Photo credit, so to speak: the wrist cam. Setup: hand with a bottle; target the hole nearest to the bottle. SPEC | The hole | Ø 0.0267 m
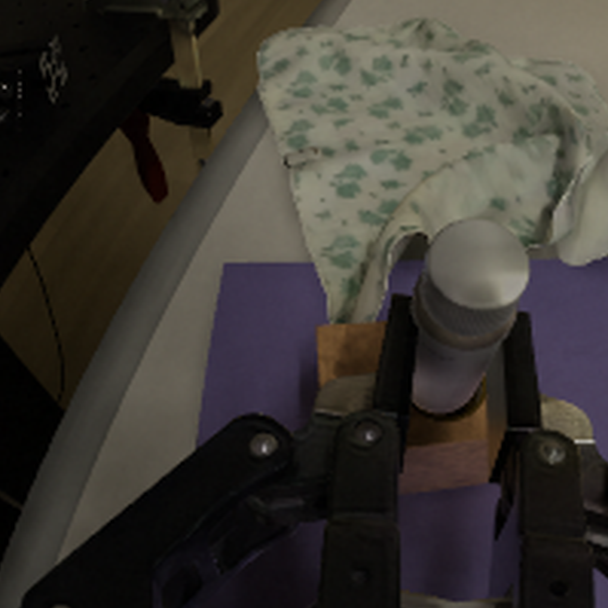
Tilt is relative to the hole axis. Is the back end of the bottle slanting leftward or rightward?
It slants rightward.

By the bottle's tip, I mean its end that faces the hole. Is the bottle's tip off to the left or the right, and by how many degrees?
The left, 2.2°

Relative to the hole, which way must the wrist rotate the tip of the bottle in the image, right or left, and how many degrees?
Right, 2.2 degrees

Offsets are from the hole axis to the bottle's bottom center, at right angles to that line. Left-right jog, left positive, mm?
-2.3 mm

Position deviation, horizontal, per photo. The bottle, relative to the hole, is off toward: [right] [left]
Left

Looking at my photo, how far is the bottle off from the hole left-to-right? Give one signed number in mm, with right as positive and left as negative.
-2.3 mm

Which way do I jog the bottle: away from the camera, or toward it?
away

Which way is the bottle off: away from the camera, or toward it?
toward

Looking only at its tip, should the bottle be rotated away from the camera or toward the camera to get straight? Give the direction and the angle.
Toward the camera, 10.2°

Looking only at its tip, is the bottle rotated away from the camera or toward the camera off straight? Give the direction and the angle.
Away from the camera, 10.2°

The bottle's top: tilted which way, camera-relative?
Toward the camera.
